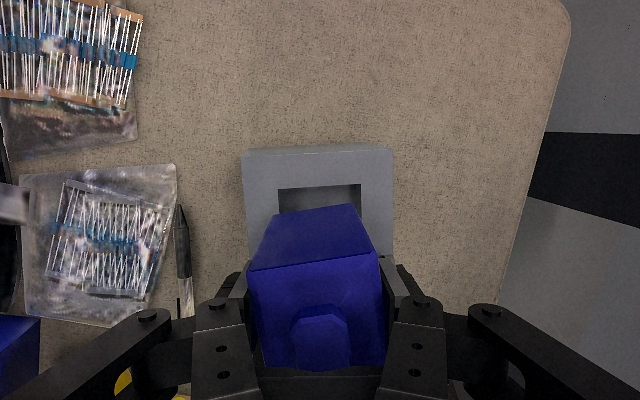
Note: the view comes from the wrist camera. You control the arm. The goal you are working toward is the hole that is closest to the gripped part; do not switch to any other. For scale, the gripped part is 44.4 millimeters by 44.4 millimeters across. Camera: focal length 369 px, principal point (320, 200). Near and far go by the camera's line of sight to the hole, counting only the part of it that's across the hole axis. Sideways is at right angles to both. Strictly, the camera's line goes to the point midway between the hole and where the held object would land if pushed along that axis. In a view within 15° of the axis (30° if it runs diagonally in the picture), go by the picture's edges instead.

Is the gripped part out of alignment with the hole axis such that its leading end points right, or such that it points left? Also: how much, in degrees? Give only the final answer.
5.7° right
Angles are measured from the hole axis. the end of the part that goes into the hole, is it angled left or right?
right
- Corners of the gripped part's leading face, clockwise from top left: (271, 214), (353, 201), (364, 278), (285, 290)
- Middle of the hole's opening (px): (321, 226)
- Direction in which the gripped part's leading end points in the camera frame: [-0.01, -0.20, 0.98]
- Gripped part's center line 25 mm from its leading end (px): (319, 264)
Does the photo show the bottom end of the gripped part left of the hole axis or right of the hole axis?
Left
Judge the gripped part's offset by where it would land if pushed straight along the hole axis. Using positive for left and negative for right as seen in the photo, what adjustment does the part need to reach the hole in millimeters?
-5.9 mm
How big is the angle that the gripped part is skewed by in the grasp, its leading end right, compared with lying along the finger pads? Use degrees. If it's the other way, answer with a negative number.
-0.6
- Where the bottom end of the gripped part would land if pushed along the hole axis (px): (314, 236)
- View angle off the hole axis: 17.3°
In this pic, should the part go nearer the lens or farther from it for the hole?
Nearer
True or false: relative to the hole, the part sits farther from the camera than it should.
True
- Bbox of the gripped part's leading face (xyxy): [271, 201, 364, 290]
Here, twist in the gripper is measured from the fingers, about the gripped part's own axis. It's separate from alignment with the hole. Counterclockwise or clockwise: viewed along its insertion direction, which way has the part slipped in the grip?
It has slipped counterclockwise in the grip.
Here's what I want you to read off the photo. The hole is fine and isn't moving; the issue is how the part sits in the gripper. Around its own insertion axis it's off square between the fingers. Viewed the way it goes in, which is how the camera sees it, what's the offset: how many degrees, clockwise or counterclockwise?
8.2 degrees counterclockwise
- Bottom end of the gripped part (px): (318, 247)
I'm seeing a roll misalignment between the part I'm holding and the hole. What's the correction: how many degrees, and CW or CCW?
6.2° CW
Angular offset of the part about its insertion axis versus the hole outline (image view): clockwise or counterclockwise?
counterclockwise
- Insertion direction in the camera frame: [-0.12, -0.20, 0.97]
